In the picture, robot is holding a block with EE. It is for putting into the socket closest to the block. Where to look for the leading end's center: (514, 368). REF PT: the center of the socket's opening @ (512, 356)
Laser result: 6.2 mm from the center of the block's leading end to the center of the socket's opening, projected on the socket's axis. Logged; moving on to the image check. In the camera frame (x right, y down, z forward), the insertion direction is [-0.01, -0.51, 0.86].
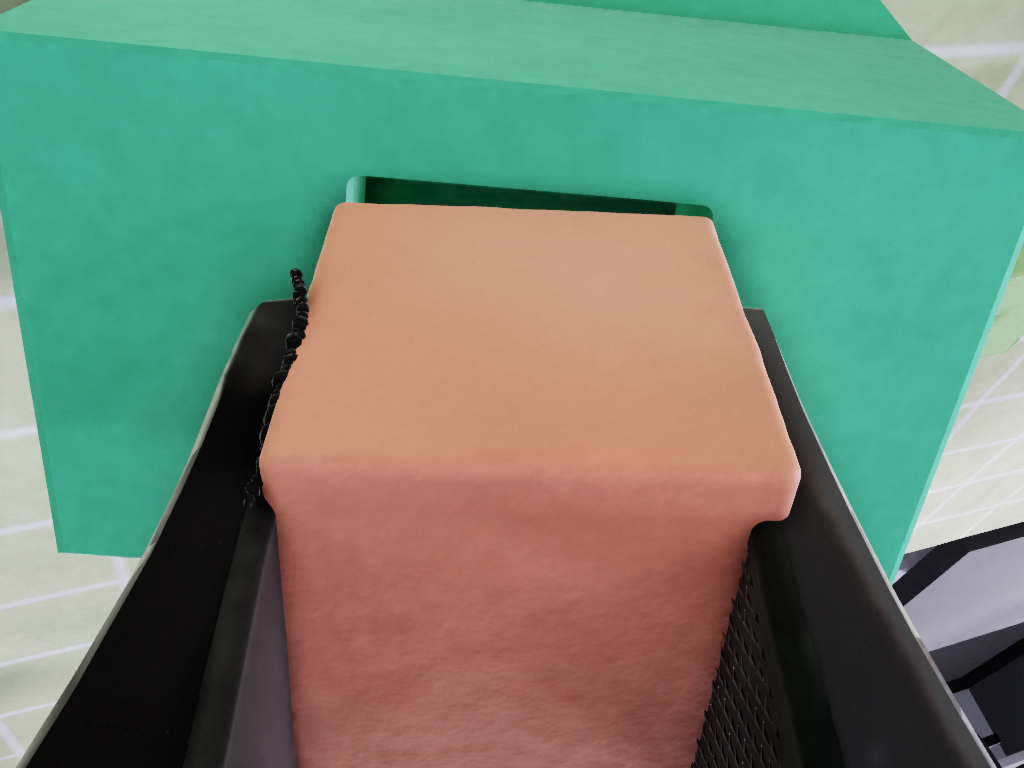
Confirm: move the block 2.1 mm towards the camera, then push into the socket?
No. That move goes the wrong way. Swing the block's tail end 6° towards the camera, pivoting on its leading end. Roll it 3° clockwise, as seen from its tail end. Move the block 2.1 mm away from the camera. Then push it straight in.

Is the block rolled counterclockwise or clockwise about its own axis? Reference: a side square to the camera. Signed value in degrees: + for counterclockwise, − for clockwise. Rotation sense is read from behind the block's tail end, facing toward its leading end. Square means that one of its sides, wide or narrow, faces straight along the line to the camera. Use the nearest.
-3

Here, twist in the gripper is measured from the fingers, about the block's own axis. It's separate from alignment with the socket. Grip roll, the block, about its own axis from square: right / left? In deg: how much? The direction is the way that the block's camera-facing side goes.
0°
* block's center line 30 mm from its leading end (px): (515, 598)
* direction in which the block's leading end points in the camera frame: [0.00, -0.59, 0.81]
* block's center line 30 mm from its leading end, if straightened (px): (518, 569)
